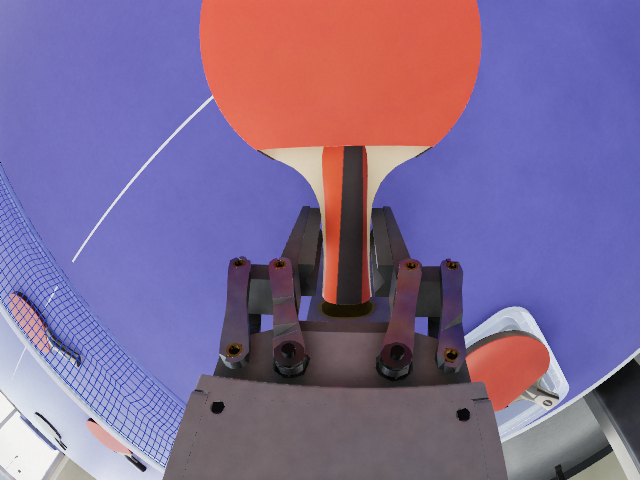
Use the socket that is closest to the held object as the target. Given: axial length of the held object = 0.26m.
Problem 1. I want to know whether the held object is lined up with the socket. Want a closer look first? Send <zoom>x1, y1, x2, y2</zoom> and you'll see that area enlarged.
<zoom>200, 80, 450, 330</zoom>
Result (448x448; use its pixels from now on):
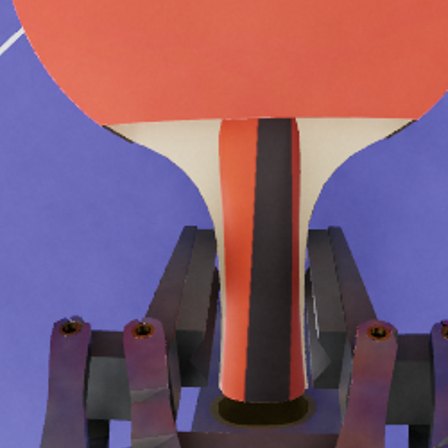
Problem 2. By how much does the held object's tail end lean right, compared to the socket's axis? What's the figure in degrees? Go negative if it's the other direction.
1
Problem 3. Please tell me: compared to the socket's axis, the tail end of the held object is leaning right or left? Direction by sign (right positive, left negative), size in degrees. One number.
1
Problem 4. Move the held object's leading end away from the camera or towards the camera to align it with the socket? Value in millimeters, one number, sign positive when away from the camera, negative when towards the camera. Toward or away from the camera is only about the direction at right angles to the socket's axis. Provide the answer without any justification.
-0.1
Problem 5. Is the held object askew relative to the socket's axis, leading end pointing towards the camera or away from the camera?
Away
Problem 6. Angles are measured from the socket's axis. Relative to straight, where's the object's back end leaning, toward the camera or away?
It's leaning toward the camera.
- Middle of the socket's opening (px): (263, 406)
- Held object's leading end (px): (263, 384)
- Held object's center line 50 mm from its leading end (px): (262, 269)
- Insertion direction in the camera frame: [0.06, 0.93, 0.37]
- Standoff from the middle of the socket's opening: 10.3 mm
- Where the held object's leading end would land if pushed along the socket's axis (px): (263, 406)
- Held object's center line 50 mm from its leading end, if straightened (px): (259, 263)
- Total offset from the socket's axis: 0.3 mm
